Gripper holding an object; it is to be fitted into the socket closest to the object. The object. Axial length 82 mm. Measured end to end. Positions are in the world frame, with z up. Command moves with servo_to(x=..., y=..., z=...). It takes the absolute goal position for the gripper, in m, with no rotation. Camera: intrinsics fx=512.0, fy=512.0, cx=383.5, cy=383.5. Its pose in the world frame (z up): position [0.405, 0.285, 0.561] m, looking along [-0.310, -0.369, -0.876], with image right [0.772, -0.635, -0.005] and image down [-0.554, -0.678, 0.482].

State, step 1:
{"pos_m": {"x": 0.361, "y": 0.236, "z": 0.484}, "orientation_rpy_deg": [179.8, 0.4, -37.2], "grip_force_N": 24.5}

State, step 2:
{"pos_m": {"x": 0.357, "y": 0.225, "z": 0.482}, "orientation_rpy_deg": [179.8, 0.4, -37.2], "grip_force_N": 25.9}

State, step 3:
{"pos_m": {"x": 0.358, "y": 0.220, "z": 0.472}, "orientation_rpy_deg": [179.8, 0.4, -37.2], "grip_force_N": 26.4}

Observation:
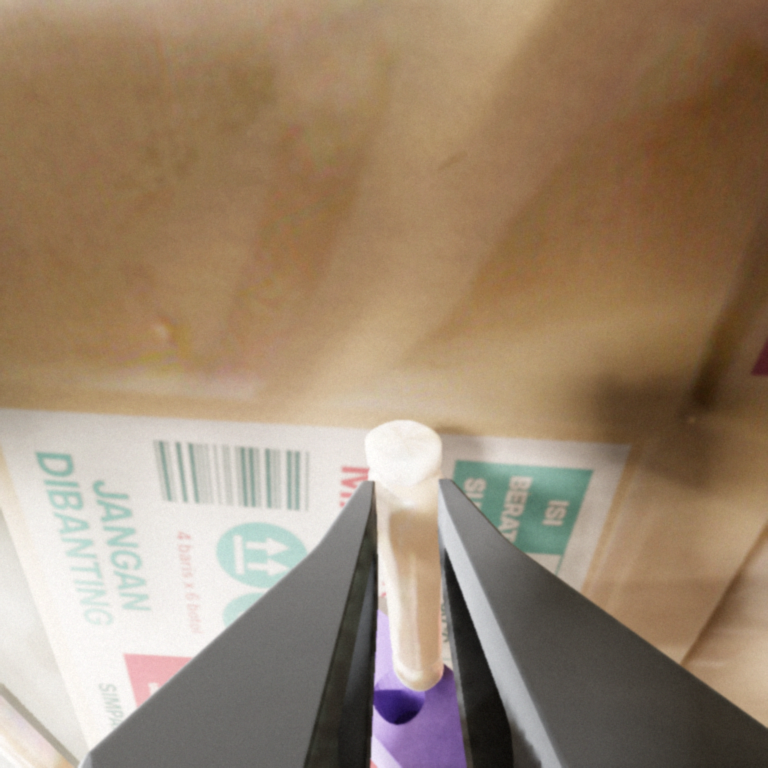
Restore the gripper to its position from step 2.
servo_to(x=0.357, y=0.225, z=0.482)

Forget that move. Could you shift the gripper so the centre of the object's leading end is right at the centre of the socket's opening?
servo_to(x=0.352, y=0.222, z=0.479)
